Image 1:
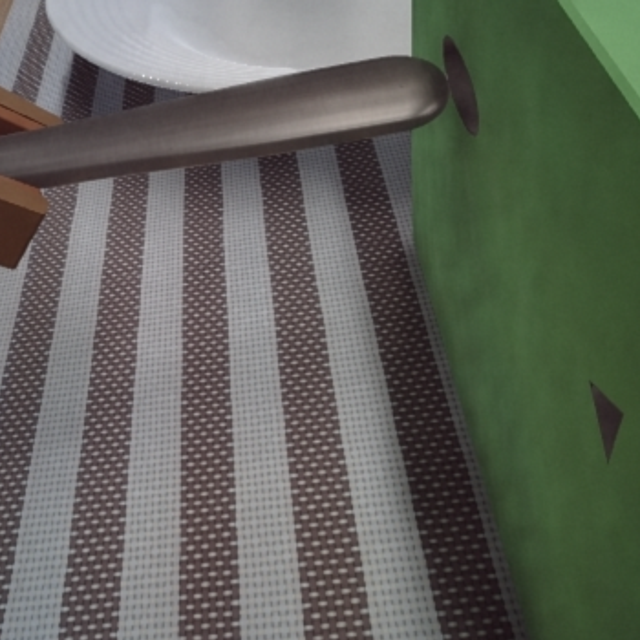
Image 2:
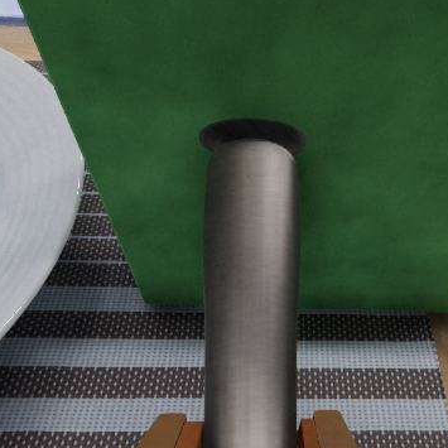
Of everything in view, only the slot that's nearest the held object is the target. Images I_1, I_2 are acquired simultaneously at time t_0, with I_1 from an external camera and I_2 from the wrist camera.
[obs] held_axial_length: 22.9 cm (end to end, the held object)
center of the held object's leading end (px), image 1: (447, 82)
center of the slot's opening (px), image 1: (459, 83)
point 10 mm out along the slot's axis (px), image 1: (394, 95)
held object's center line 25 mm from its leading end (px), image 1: (287, 111)
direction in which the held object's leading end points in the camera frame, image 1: [0.98, -0.15, -0.12]
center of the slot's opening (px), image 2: (252, 140)
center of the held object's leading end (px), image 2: (253, 143)
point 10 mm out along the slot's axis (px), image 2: (251, 169)
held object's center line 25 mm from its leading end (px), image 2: (251, 222)
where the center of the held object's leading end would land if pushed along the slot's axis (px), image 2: (253, 137)
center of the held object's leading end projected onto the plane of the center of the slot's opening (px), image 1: (459, 80)

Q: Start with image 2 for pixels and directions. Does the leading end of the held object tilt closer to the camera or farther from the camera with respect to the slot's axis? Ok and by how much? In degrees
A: 1 deg farther

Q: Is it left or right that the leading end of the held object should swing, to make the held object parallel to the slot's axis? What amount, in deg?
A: 1 deg right

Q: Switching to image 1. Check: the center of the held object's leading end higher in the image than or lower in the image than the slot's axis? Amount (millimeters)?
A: 0 mm
